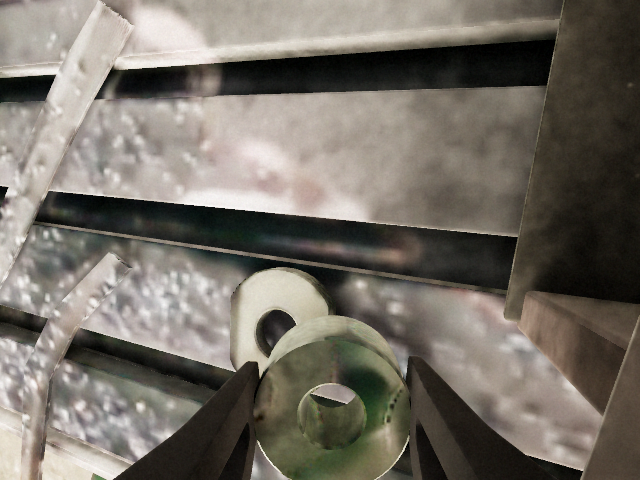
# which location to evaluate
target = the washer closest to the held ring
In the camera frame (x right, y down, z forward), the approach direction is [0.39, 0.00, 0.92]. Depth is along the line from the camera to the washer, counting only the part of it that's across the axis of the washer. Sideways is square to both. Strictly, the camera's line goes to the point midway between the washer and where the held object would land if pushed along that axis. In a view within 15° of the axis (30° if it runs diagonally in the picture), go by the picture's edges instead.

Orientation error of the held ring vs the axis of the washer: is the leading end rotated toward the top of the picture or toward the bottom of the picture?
up
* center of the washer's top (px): x=276, y=334
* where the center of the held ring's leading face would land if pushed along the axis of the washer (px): x=345, y=368

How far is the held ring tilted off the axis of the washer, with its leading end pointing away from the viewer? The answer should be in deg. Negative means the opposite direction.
15

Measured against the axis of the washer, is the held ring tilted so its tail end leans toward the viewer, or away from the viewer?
toward

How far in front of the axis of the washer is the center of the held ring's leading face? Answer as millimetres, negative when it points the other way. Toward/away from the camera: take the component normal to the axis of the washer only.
16.5
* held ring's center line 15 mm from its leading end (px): x=331, y=405
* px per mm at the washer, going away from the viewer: 2.5
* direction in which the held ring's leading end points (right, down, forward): [0.04, -0.09, 1.00]
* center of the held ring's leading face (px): x=332, y=380
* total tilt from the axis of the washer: 21°
